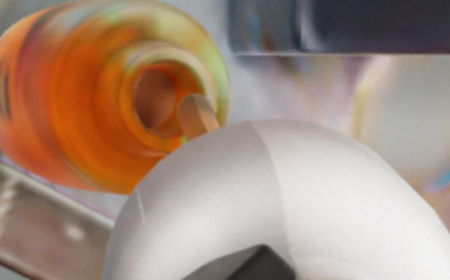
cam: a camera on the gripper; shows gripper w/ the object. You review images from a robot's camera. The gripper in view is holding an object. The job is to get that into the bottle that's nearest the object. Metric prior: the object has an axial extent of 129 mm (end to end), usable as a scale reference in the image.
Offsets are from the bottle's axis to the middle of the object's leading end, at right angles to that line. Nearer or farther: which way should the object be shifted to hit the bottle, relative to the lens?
Nearer
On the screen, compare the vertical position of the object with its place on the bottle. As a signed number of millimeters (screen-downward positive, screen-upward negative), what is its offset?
+2 mm
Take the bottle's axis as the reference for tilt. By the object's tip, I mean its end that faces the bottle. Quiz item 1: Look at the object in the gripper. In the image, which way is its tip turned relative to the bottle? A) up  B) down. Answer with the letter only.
A
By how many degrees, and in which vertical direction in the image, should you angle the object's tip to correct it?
10° down
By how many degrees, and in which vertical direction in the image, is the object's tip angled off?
10° up
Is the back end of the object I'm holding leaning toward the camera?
Yes.
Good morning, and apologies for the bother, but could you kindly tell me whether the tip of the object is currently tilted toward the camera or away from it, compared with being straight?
Away
